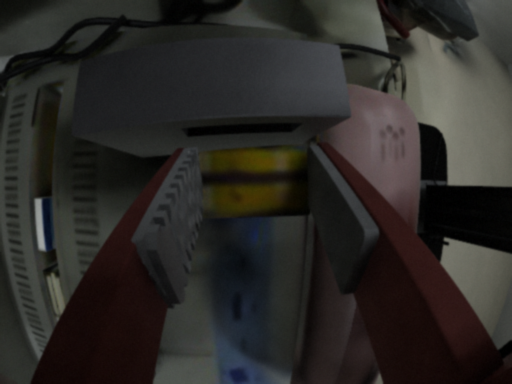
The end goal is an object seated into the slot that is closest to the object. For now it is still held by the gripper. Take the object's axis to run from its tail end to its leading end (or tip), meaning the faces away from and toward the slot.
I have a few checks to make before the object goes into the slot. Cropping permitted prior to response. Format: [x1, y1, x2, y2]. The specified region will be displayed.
[150, 30, 420, 300]
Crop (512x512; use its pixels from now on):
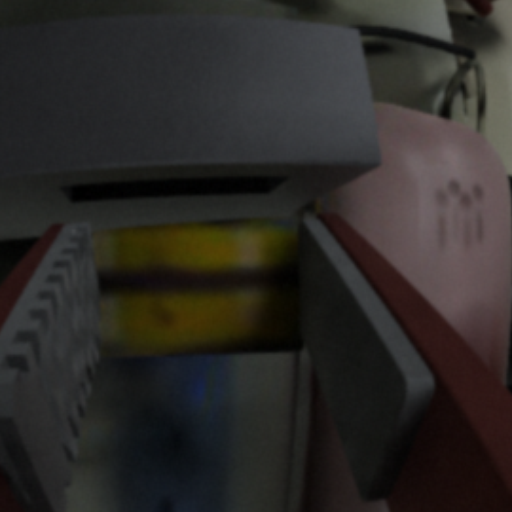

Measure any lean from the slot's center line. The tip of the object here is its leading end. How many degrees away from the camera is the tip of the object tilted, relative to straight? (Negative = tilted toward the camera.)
-3°

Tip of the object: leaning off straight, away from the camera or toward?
Toward

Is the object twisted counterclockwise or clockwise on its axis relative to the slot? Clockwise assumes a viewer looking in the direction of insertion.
Counterclockwise

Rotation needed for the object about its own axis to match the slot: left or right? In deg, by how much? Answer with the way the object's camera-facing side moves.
Right, 9 degrees

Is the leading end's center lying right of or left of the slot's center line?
Right
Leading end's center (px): (194, 224)
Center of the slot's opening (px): (173, 188)
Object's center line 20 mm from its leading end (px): (202, 337)
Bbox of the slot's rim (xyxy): [57, 176, 290, 202]
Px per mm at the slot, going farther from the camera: 1.3
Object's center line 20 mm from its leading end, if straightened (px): (201, 338)
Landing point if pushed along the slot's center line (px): (192, 186)
